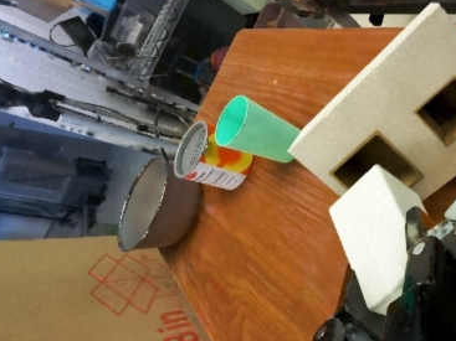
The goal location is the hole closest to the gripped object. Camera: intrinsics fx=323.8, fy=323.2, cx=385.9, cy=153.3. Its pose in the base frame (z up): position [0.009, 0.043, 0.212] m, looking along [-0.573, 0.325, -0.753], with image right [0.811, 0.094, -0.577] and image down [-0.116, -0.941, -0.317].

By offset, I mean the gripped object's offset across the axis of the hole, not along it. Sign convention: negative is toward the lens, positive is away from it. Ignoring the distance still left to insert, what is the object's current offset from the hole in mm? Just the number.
4
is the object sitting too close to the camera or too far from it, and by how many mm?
too far from the camera, 4 mm
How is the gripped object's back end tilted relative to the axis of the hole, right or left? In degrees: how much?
Right, 20°
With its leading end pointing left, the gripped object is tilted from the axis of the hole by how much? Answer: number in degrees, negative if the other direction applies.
20
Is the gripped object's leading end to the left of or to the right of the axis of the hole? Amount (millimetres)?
0 mm
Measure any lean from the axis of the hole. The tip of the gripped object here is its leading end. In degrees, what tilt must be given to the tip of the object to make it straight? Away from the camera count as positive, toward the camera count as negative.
+8°
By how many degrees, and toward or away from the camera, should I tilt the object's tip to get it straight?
8 degrees, away from the camera.
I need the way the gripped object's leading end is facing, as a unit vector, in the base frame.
[-0.64, 0.73, -0.23]
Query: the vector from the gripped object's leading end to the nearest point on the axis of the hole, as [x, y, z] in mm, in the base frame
[1.9, 3.2, 2.5]
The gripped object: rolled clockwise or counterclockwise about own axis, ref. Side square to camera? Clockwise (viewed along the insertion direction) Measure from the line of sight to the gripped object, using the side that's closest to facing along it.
Counterclockwise
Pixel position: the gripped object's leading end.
[374, 200]
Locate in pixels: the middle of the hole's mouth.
[376, 174]
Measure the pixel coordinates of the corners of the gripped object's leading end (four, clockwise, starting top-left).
[327, 209], [376, 161], [417, 192], [372, 233]
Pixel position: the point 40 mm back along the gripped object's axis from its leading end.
[401, 261]
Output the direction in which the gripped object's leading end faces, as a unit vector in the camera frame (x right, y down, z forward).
[-0.32, -0.54, 0.78]
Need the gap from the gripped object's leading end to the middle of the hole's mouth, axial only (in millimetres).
20 mm
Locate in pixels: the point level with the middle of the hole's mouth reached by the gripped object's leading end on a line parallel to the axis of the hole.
[375, 181]
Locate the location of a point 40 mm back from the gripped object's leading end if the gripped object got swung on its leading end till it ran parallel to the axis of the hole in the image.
[369, 254]
